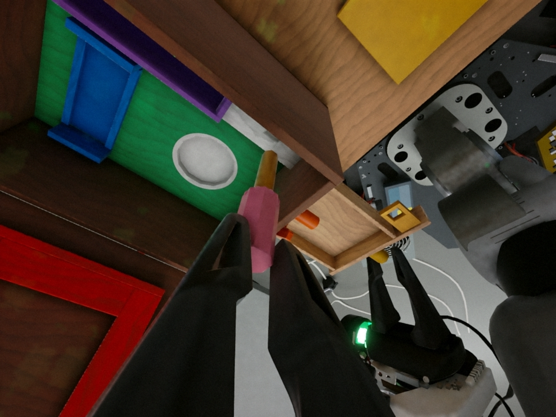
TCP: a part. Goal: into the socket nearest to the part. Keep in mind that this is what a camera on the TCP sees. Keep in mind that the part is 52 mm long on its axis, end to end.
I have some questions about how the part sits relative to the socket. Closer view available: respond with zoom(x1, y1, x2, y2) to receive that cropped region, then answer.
zoom(190, 80, 320, 210)
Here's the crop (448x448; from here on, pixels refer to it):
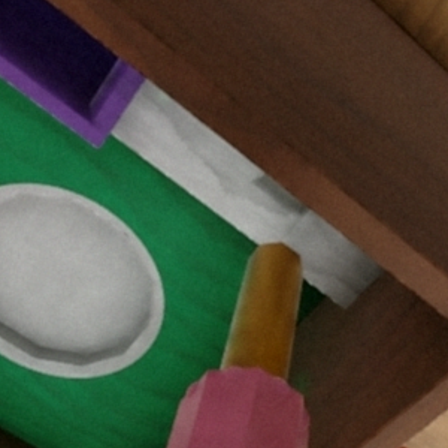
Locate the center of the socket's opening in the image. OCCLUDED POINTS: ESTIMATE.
[295, 178]
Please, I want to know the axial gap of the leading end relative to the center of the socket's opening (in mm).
27.6
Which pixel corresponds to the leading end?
[278, 253]
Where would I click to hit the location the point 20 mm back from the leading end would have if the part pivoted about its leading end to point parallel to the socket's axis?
[260, 356]
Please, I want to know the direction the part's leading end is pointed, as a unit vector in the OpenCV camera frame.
[0.08, -0.67, 0.74]
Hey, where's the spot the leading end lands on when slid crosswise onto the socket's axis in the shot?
[278, 280]
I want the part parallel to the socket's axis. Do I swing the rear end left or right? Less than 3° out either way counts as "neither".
neither
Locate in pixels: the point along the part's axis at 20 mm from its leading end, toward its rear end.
[258, 355]
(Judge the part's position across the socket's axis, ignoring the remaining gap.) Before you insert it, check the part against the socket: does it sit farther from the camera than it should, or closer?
Closer
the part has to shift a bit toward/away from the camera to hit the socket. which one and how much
away, 3.5 mm
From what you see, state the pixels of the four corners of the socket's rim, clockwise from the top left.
[290, 138], [335, 175], [299, 215], [255, 180]
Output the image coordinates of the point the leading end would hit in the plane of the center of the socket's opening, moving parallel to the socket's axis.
[295, 154]
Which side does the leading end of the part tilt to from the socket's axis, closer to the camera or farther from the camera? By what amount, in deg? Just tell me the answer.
0°
